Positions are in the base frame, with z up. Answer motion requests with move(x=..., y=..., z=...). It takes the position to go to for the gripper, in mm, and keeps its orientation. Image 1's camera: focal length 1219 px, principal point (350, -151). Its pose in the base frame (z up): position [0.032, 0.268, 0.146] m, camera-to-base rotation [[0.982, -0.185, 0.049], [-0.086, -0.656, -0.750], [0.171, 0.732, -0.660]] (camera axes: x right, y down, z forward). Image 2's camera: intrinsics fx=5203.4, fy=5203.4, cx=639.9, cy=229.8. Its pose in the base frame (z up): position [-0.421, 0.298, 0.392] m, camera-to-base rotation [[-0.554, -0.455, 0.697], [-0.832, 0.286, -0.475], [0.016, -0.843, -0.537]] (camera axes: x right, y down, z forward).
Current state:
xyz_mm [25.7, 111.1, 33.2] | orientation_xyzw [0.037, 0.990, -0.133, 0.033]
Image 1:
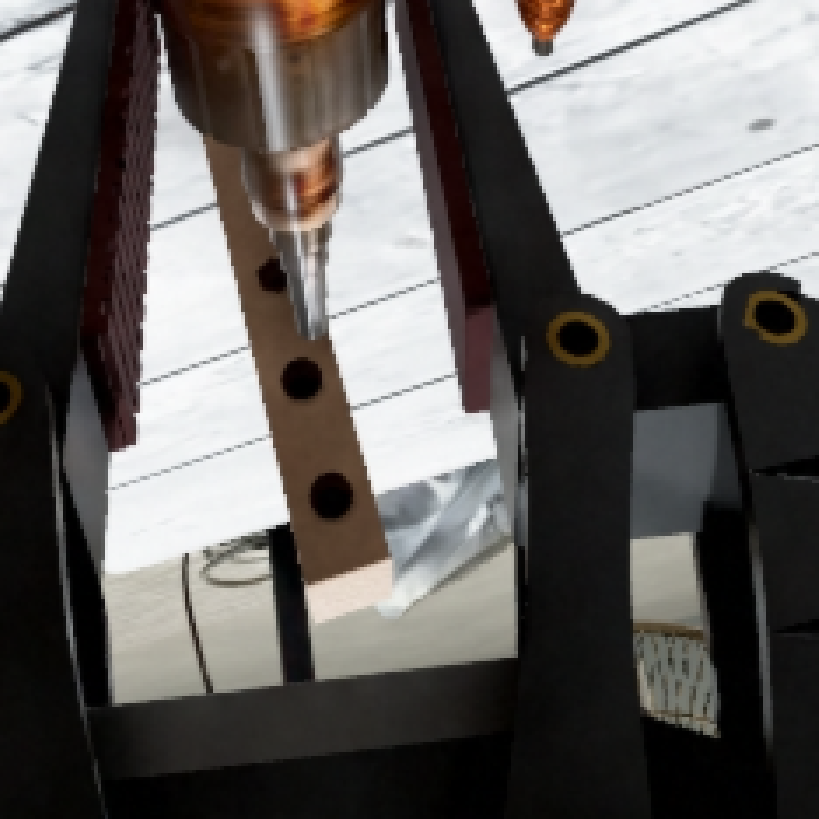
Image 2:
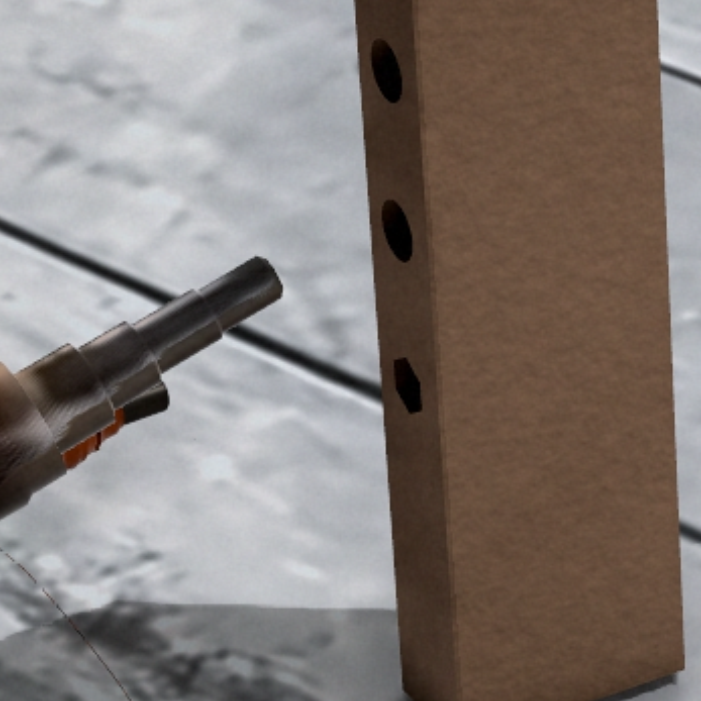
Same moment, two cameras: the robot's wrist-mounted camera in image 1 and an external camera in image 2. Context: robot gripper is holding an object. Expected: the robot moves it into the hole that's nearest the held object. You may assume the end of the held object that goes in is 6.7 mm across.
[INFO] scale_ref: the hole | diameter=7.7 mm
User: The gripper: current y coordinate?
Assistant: 111.1
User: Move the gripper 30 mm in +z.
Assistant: move(x=25.7, y=111.1, z=63.2)
